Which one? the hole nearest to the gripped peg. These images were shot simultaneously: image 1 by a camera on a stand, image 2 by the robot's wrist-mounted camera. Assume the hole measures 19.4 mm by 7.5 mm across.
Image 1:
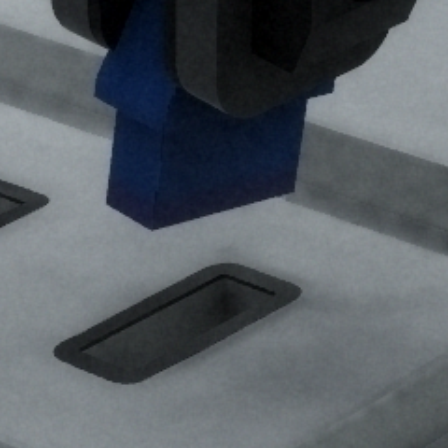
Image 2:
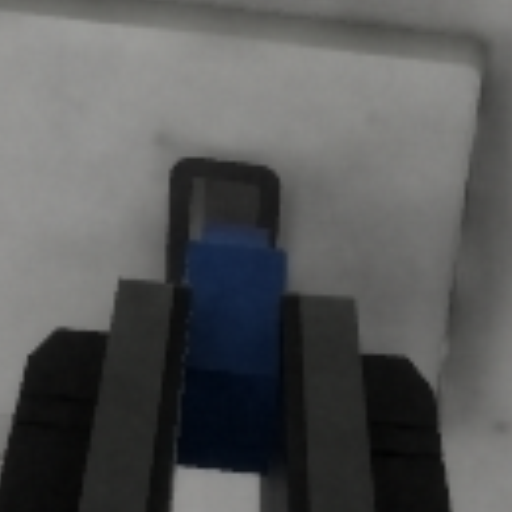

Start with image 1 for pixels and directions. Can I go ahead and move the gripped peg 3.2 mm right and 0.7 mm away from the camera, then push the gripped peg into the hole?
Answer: Not yet. That move goes the wrong way. Swing the gripped peg's tail end 12 deg left, pivoting on its leading end. Shift the gripped peg 3.2 mm left and 0.7 mm away from the camera. Then guide it straight in.
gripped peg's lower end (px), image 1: (201, 197)
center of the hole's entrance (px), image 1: (178, 321)
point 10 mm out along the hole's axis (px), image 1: (168, 224)
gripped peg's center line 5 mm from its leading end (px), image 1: (208, 147)
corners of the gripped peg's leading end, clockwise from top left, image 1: (103, 203), (247, 165), (295, 191), (151, 231)
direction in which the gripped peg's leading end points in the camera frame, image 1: [-0.14, 0.90, 0.41]
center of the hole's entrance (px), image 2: (220, 260)
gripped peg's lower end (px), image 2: (227, 308)
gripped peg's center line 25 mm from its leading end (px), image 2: (225, 414)
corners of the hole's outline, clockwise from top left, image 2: (190, 175), (261, 184), (249, 340), (182, 331)
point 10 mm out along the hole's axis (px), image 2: (205, 307)
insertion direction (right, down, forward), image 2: [0.15, -0.53, 0.84]
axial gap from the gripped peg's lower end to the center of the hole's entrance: 12.7 mm
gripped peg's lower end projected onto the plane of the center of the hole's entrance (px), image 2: (246, 248)
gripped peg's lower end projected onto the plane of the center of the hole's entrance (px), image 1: (212, 321)
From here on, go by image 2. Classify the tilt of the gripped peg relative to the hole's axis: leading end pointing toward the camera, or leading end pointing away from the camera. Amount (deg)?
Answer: away, 11 deg
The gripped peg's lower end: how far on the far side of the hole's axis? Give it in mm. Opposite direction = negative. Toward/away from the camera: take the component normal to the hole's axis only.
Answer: -2.4
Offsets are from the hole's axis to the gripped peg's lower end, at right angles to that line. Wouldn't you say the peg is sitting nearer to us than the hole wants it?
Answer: Yes
